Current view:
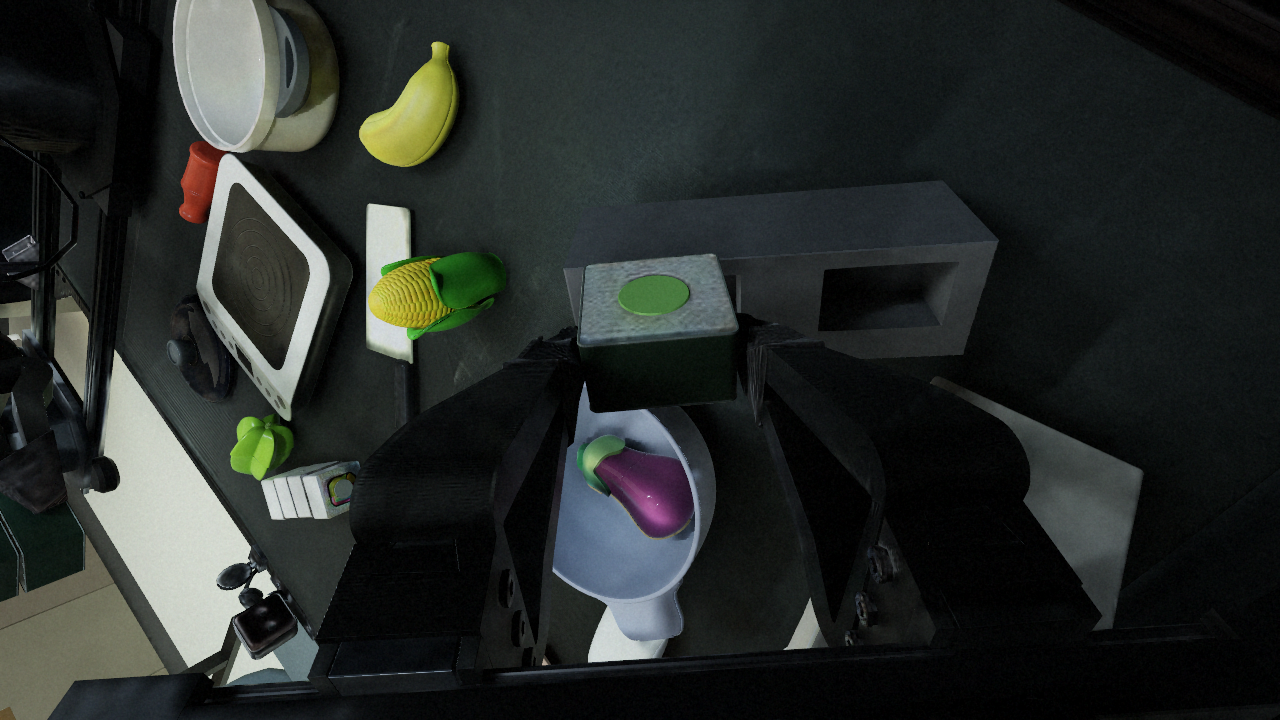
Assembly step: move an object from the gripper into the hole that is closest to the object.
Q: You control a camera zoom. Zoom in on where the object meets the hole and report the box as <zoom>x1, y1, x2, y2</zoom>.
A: <zoom>490, 160, 790, 460</zoom>
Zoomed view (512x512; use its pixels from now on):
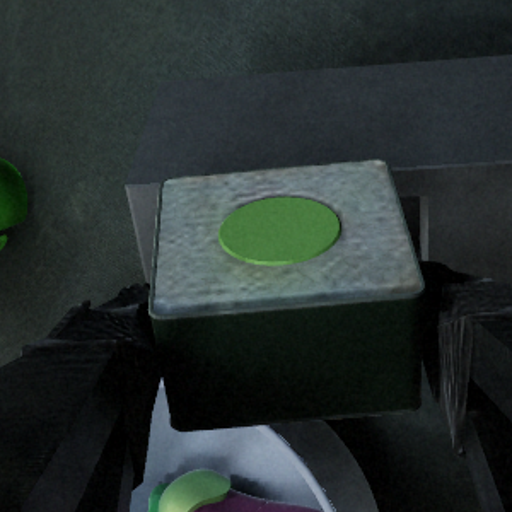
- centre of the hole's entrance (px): (325, 254)
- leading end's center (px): (277, 222)
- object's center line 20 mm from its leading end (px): (284, 291)
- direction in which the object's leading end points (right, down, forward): [-0.04, -0.63, 0.78]
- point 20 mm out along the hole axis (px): (324, 316)
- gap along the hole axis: 17 mm
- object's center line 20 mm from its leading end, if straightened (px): (271, 291)
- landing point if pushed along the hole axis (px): (282, 174)
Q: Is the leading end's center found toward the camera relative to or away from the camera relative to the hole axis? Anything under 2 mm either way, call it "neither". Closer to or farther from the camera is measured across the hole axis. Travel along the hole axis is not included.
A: toward
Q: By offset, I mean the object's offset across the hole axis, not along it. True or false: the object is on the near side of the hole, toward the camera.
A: True
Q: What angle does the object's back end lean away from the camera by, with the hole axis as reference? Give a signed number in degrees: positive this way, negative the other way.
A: 0.1
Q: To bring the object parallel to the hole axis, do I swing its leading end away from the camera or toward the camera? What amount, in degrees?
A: 0.1 degrees away
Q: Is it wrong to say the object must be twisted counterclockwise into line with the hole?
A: No
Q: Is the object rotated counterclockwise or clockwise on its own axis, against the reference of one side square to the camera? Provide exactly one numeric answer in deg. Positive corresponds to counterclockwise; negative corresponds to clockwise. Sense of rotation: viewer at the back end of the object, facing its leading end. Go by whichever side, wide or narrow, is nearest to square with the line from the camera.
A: -1.1
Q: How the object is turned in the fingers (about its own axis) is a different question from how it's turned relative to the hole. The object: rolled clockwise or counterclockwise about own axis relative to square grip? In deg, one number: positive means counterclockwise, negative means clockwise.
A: 3.1
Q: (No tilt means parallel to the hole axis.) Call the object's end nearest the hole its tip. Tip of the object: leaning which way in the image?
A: Left
